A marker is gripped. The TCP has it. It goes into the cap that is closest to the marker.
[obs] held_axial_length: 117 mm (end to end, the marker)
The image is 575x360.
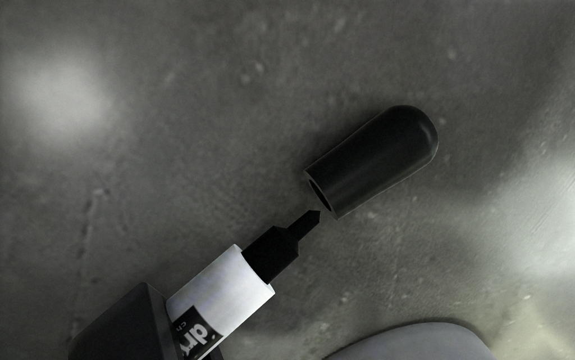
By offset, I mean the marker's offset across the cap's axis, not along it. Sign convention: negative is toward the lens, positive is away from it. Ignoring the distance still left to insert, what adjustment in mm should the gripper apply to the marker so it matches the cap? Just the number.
10.0

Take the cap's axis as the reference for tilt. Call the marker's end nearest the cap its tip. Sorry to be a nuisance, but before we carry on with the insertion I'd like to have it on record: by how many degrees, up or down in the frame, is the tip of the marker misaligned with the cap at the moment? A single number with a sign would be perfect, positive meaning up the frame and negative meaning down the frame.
+7°

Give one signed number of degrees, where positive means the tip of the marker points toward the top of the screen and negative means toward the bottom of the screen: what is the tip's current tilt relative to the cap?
7

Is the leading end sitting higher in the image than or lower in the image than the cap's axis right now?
Lower
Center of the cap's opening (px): [320, 195]
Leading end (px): [320, 210]
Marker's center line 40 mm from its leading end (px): [191, 323]
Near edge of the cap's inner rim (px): [322, 193]
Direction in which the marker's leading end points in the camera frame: [0.76, -0.64, 0.12]
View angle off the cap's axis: 83 degrees
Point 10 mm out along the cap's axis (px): [289, 216]
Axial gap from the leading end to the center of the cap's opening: 3.4 mm
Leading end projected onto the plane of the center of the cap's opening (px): [331, 203]
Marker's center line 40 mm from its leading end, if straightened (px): [181, 306]
